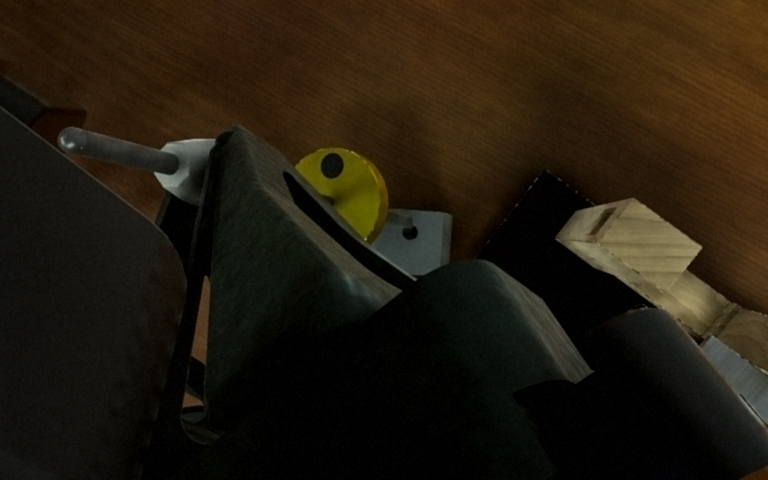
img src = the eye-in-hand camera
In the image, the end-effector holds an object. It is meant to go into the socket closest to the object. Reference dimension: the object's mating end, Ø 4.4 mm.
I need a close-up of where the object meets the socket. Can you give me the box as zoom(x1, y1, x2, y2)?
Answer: zoom(360, 170, 460, 270)
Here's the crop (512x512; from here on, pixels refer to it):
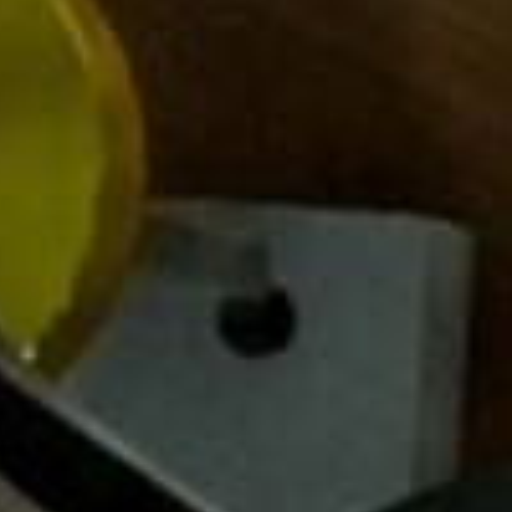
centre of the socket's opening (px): [255, 319]
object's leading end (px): [260, 269]
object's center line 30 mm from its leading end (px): [92, 229]
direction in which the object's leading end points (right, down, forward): [0.38, 0.06, 0.92]
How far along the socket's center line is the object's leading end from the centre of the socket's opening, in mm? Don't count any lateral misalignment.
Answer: Can't tell exactly from nearly end-on: about 0 to 7 mm. A look from the side would help.
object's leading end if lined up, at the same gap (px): [252, 319]
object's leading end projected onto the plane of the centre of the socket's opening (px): [262, 269]
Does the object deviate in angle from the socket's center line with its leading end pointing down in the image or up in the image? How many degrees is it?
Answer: down, 4°
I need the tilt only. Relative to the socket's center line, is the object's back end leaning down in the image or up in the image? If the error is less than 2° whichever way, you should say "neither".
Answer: up
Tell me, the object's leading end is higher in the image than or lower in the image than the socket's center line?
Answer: higher
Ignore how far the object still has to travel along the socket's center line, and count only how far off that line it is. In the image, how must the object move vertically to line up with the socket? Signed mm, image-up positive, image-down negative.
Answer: -3.5 mm
